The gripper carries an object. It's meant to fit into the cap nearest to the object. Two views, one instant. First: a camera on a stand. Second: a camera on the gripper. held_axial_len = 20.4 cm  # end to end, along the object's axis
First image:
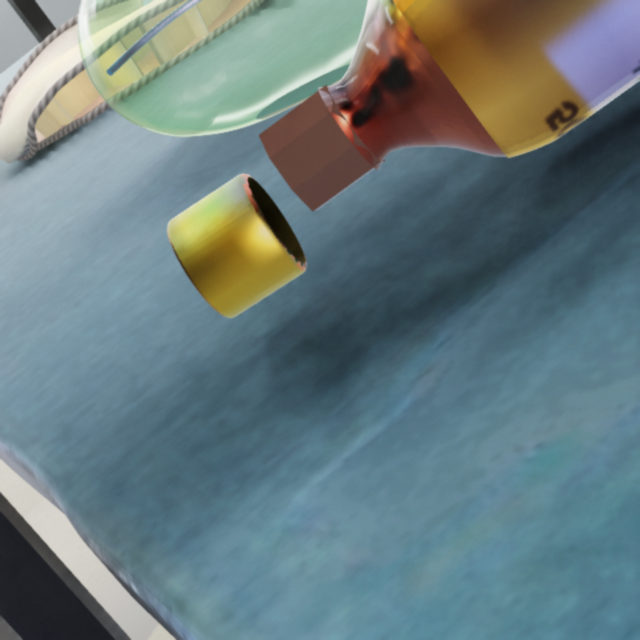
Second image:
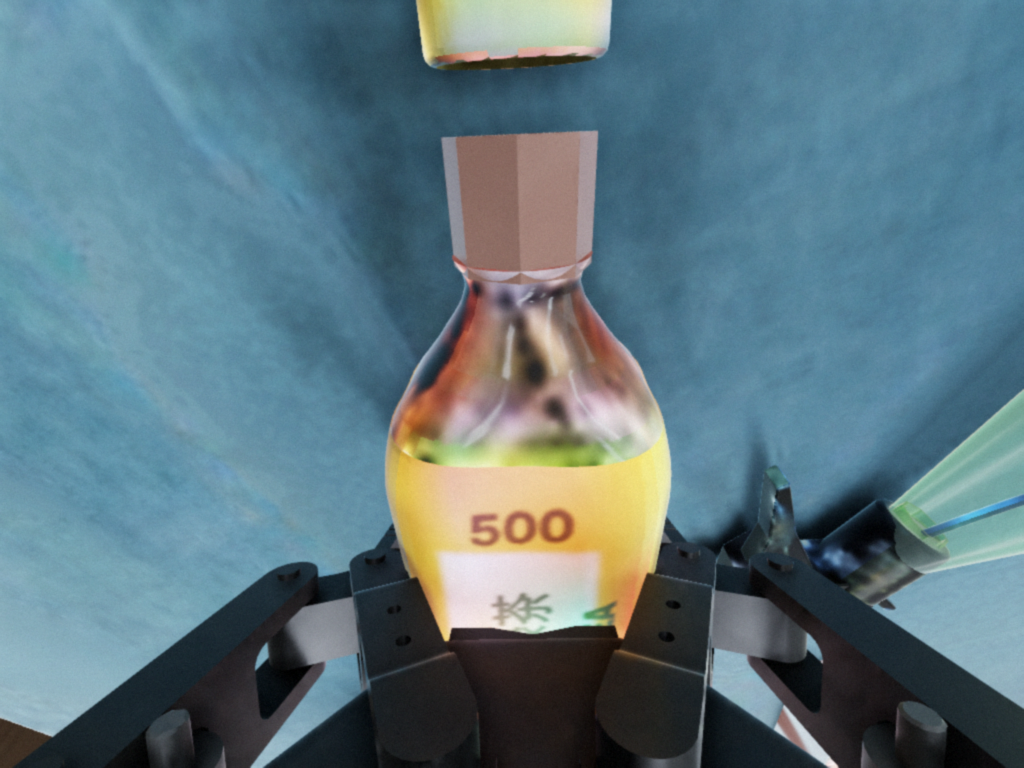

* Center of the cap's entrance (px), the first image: [276, 220]
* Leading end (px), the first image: [289, 172]
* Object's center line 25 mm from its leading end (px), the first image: [361, 119]
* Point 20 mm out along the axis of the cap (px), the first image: [336, 181]
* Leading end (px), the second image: [518, 134]
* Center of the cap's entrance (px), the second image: [516, 63]
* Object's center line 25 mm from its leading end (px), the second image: [522, 274]
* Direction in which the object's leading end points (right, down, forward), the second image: [-0.04, -0.87, -0.50]
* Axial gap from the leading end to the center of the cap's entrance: 10.7 mm
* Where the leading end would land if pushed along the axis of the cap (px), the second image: [516, 59]
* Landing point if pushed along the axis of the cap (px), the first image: [257, 193]
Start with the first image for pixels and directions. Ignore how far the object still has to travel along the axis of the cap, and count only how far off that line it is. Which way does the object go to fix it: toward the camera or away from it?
Away from the camera, 2.8 mm.
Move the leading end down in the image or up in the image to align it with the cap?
Down
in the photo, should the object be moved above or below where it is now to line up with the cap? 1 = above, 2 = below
2
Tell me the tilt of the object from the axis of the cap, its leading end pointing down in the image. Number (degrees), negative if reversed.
3
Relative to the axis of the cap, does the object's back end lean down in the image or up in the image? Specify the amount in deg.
Up, 3 degrees
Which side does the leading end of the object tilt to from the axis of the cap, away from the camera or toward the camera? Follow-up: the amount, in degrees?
Away, 2 degrees
